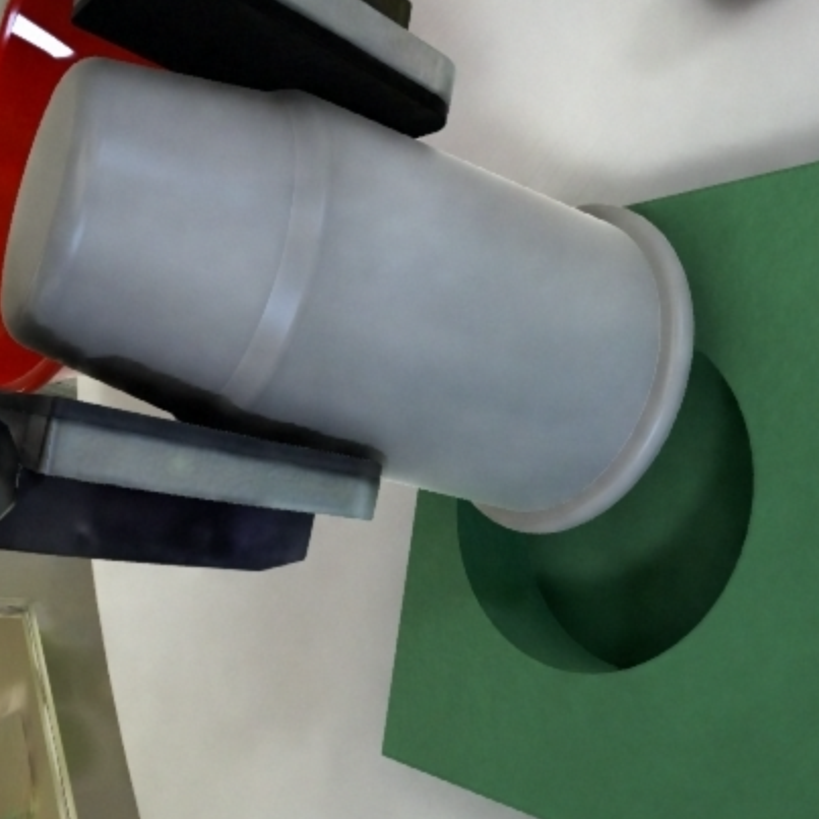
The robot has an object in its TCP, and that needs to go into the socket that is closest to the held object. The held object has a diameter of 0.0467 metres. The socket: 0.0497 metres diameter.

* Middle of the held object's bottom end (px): [563, 371]
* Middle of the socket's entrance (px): [583, 490]
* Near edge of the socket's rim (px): [741, 550]
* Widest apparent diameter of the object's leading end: 333 px
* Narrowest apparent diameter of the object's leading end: 224 px
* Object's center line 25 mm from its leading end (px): [421, 324]
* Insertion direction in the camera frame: [0.72, 0.19, 0.66]
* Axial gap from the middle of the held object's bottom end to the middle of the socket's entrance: 4 mm
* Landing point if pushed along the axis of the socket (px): [582, 378]
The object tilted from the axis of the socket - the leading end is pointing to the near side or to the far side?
Near side
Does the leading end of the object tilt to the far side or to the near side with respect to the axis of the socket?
Near side
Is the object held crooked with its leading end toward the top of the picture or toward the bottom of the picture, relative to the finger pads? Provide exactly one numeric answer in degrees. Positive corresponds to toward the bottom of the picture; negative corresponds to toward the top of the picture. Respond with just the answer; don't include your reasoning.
0
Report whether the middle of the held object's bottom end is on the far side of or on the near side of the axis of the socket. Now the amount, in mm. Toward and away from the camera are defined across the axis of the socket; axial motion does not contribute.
Far side, 7 mm
